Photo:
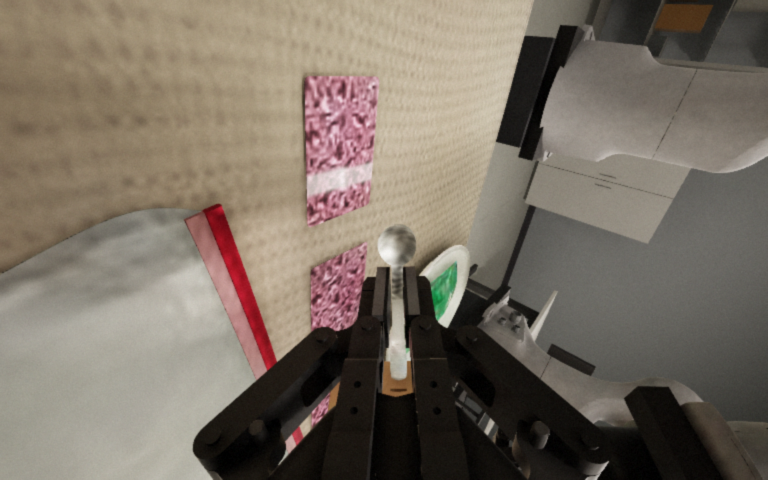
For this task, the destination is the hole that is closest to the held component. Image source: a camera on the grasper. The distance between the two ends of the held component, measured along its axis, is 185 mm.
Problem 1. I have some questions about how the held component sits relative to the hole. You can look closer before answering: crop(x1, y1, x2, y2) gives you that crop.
crop(350, 320, 450, 420)
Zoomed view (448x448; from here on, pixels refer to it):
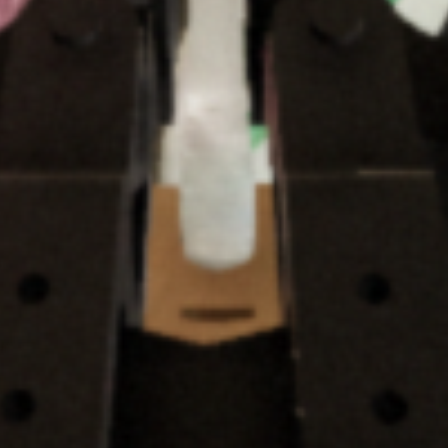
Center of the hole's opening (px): (217, 314)
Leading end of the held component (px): (218, 266)
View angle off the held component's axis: 20°
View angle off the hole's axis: 25°
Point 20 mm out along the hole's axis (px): (214, 264)
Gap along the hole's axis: 11.5 mm
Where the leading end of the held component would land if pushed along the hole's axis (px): (220, 295)
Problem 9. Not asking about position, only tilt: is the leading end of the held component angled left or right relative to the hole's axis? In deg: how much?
1° left
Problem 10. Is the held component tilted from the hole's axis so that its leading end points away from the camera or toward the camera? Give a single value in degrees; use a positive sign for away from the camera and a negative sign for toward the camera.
7
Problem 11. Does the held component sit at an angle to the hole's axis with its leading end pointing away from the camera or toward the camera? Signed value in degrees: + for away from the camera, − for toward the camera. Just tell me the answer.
7
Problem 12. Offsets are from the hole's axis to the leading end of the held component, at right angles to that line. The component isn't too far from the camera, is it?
Yes, it is.
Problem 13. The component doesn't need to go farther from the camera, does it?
No, it doesn't.
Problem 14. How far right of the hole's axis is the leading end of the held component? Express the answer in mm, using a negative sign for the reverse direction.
0.8
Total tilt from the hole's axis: 7°
